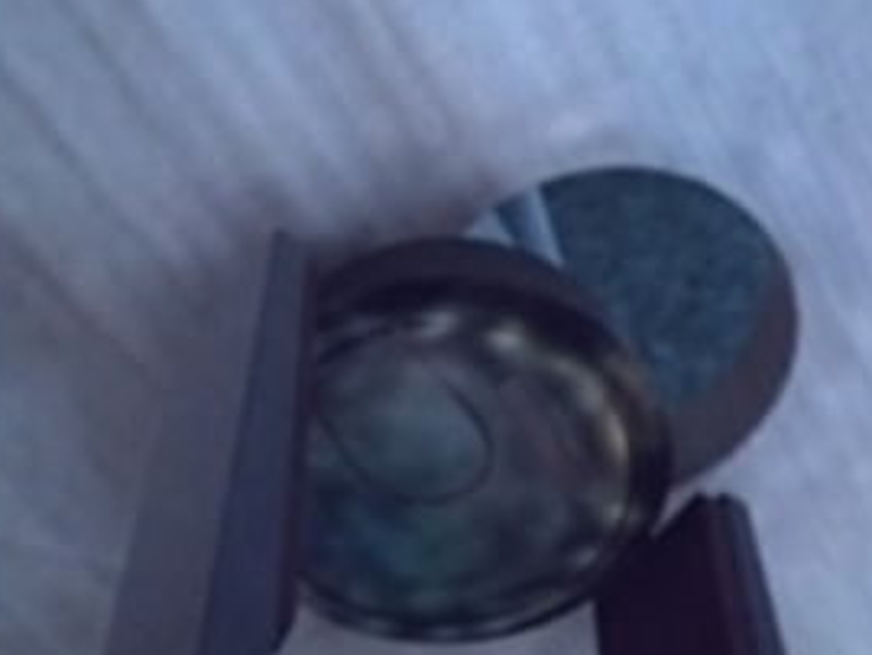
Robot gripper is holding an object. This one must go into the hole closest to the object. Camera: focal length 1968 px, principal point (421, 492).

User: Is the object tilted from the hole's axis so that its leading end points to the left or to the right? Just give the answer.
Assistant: Right
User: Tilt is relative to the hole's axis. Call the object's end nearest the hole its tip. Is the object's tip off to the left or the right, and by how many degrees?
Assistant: The right, 5°
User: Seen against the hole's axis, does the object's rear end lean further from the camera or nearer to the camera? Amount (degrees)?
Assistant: 3 degrees further
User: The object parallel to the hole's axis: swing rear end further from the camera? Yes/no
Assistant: No
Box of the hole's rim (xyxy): [414, 169, 796, 507]
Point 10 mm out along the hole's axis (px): (620, 392)
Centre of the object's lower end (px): (446, 398)
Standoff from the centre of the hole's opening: 6.6 mm
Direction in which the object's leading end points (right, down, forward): [-0.01, -0.62, 0.79]
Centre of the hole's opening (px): (606, 348)
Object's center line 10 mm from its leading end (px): (448, 451)
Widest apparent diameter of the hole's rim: 391 px
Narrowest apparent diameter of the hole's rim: 332 px
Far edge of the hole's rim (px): (639, 503)
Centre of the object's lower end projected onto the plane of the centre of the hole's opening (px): (441, 369)
